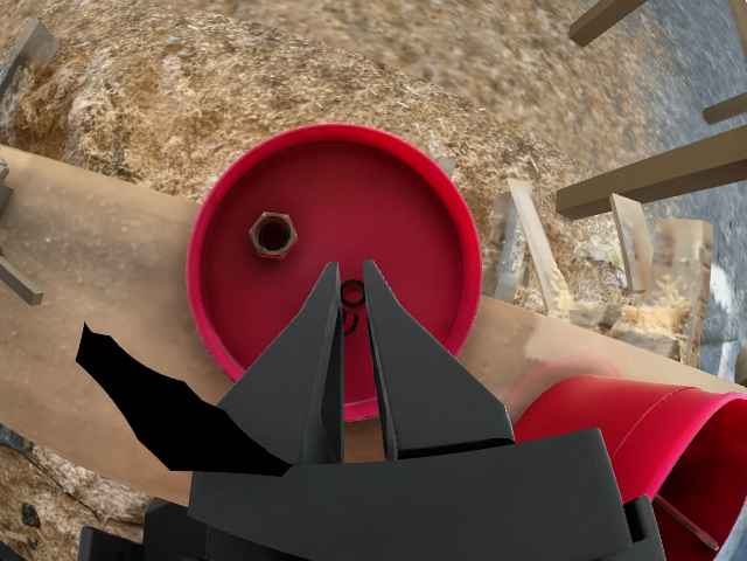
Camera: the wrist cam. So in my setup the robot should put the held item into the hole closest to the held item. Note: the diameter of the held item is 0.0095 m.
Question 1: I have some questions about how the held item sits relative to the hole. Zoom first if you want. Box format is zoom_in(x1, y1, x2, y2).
zoom_in(290, 260, 410, 380)
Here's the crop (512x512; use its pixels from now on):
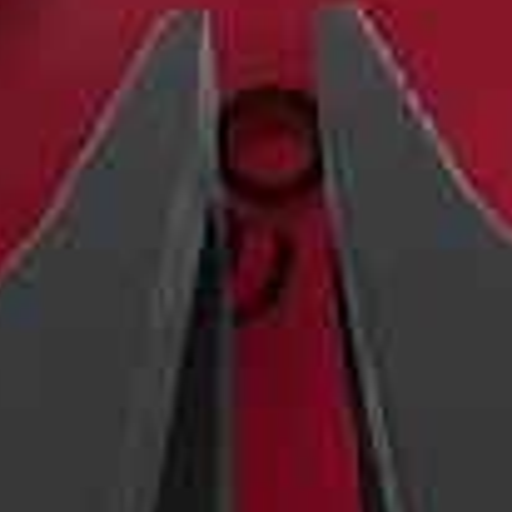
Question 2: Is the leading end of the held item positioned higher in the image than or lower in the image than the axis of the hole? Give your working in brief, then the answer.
Leading end at (279, 177), hole at (215, 251)
Gap along the axis ≈ 2.4 mm
Pushed straight in, it lands at (275, 176)
Its miss has a component of 74.6 px toward the top of the picture
Scale that way ≈ 11.47 px/mm
Offset = 74.6 / 11.47 = 6.5 mm
Answer: higher
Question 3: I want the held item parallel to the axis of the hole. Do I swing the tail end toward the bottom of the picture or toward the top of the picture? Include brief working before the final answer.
Leading end at (279, 177)
10 mm back along its center line: (274, 155)
If it were straight, that would be at (301, 180)
The difference has a component of 25.4 px toward the top of the picture
At about 12.51 px/mm, that's 25.4 / 12.51 = 2.0 mm
Its tail end leans asin(2.0 / 10) = 12° that way, so its leading end points toward the bottom of the picture
Answer: down
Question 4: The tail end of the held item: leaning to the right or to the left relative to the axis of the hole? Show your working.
Leading end at (279, 177)
10 mm back along its center line: (274, 155)
If it were straight, that would be at (301, 180)
The difference has a component of 26.2 px to the left
At about 12.32 px/mm, that's 26.2 / 12.32 = 2.1 mm
Its tail end leans asin(2.1 / 10) = 12° that way, so its leading end points to the right
Answer: left
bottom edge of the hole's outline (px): (216, 310)
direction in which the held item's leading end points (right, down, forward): [0.00, 0.23, 0.97]
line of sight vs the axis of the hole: 9°
